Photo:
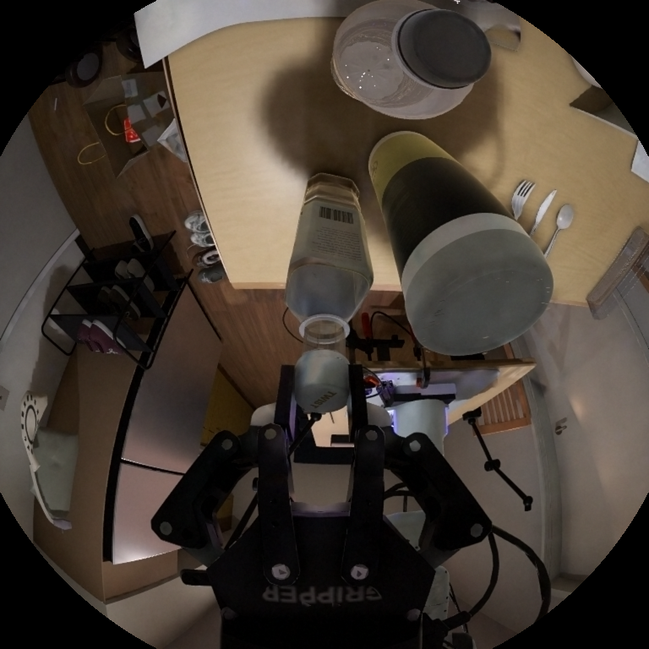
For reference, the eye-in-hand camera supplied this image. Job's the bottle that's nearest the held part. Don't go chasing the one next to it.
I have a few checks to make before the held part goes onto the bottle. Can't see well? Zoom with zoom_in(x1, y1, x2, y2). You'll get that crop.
zoom_in(260, 340, 360, 440)
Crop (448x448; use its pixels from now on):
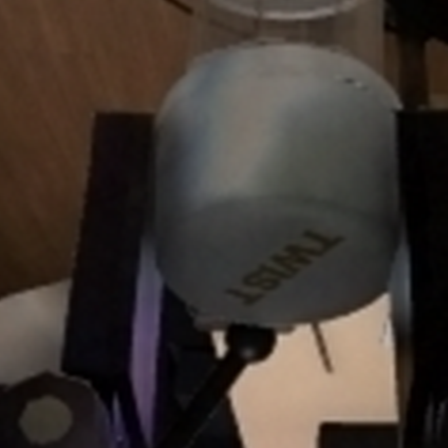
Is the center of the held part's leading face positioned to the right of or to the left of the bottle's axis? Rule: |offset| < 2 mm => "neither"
neither
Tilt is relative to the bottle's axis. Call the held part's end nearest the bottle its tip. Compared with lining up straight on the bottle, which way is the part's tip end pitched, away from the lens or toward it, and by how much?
Away from the lens, 15°
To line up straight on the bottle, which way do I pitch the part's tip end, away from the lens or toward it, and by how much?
Toward the lens, 15°
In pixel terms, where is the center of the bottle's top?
(283, 87)
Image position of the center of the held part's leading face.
(280, 129)
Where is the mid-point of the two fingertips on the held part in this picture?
(279, 155)
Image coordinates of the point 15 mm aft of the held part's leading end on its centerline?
(279, 223)
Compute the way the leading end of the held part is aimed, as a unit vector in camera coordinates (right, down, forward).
[0.01, -0.64, 0.77]
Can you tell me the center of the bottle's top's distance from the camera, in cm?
14.9 cm
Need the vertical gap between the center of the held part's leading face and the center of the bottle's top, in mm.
6.3
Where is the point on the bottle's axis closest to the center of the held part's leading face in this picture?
(281, 130)
